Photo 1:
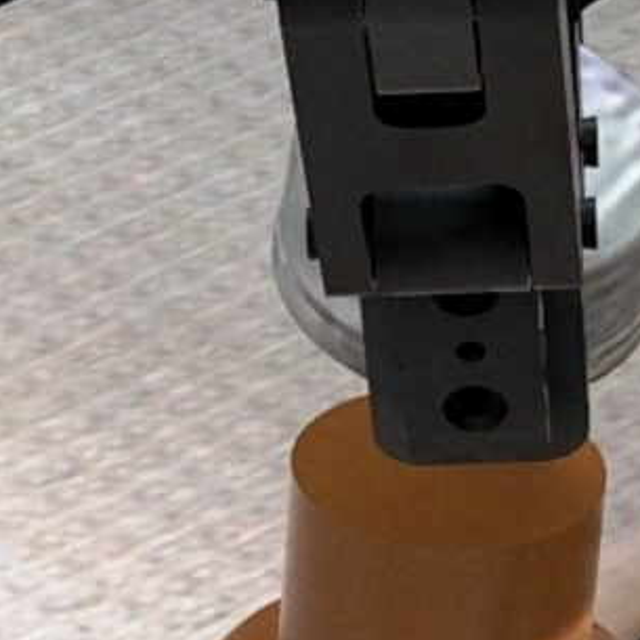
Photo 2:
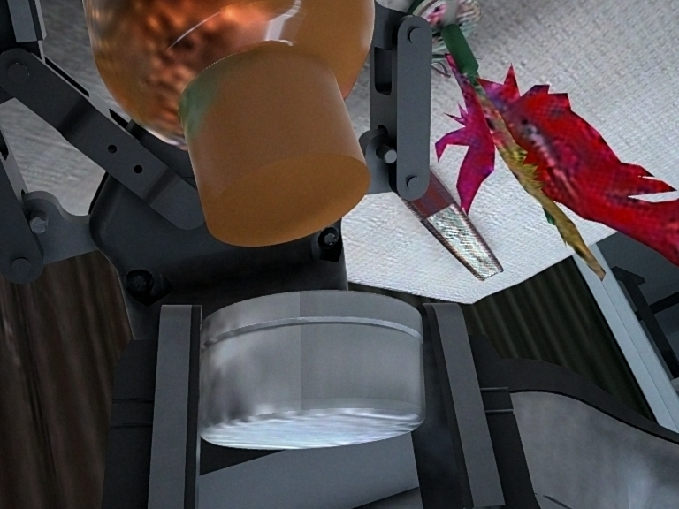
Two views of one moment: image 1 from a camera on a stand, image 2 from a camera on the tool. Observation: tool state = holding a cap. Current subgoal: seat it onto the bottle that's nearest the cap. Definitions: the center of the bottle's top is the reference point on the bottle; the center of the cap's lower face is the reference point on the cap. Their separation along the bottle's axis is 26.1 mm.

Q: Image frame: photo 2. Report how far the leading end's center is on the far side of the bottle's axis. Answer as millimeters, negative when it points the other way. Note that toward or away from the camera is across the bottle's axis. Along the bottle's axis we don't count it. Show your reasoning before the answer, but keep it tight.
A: Photo 2: leading end at [310, 328], bottle at [290, 203]
Photo 1: leading end at [465, 271], bottle at [448, 465]
Let g be the gap along the axis, d the offset away from photo 2's camera, and s the offset to the right in photo 2
s ≈ -4.0 mm
In photo 2 it looks 22.8 mm out along the axis: 0.89 g + 0.46 d + 0.01 s = 22.8
In photo 1 it looks 0.4 mm across the axis (right is positive): 0.96 d - 0.28 s = 0.4
Solving: g = 26.1 mm, d = -0.8 mm
=> -0.8

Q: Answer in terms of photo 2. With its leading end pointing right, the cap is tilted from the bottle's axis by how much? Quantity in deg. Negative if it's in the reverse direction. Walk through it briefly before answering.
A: Leading end at [310, 328]
10 mm back along its center line: [313, 381]
If it were straight, that would be at [327, 378]
The difference has a component of 14.2 px left
At about 5.6 px/mm, that's 14.2 / 5.6 = 2.5 mm
Its rear end leans asin(2.5 / 10) = 14° that way, so its leading end points right
=> 14

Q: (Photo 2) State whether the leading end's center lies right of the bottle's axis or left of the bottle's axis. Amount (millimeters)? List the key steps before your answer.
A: Leading end at [310, 328], bottle at [290, 203]
Gap along the axis ≈ 26.1 mm
Pushed straight on, it lands at [270, 208]
Its miss has a component of 20.1 px left
Scale that way ≈ 5.03 px/mm
Offset = 20.1 / 5.03 = 4.0 mm
=> Left, 4.0 mm
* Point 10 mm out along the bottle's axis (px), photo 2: [305, 247]
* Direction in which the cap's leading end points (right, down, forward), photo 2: [-0.07, -0.92, 0.39]
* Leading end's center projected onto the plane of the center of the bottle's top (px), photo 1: [451, 485]

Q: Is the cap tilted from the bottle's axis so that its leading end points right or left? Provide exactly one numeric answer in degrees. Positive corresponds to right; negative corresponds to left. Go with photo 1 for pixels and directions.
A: -4

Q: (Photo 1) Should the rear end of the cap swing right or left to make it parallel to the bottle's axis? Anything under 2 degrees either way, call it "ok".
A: Left
